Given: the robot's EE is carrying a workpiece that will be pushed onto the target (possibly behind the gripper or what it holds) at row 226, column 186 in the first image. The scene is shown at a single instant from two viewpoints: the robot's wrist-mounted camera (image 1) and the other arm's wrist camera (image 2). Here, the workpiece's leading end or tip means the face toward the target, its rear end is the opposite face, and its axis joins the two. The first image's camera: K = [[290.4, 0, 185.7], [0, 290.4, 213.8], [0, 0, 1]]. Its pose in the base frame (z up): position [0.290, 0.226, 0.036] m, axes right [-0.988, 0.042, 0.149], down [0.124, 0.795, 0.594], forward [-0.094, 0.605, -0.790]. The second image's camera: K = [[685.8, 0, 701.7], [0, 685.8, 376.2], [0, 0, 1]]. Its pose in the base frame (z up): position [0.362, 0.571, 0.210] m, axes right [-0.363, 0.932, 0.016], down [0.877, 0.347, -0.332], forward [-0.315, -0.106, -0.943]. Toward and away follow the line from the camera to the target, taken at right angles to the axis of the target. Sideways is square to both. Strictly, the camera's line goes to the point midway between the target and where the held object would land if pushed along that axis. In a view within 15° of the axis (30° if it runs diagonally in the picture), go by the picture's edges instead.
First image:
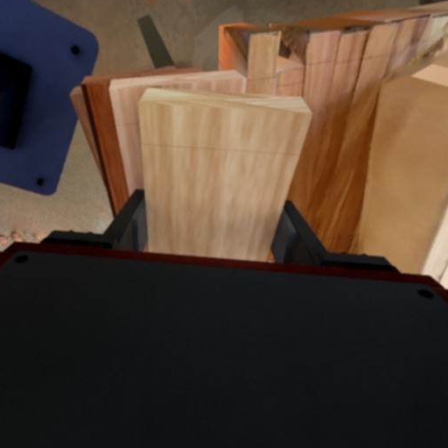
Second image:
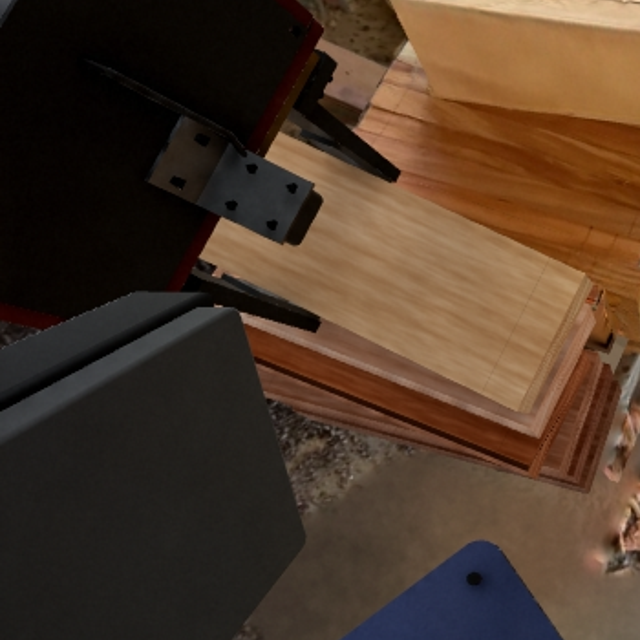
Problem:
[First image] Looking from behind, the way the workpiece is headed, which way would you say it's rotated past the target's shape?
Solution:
Clockwise.

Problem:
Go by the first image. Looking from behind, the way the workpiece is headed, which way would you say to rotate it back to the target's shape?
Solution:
Counterclockwise.

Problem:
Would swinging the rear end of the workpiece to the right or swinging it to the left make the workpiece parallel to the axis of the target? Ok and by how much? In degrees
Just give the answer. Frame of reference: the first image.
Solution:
right, 14 degrees
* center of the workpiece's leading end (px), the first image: [207, 238]
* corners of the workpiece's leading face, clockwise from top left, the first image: [147, 87], [301, 96], [238, 318], [158, 311]
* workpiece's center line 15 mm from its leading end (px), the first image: [206, 254]
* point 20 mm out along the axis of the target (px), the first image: [191, 245]
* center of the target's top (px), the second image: [393, 300]
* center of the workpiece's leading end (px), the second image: [393, 268]
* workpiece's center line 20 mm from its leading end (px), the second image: [374, 258]
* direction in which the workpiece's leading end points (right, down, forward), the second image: [0.03, 0.10, 0.99]
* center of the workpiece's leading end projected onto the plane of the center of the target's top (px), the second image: [405, 282]
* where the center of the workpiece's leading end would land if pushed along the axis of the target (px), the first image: [203, 224]
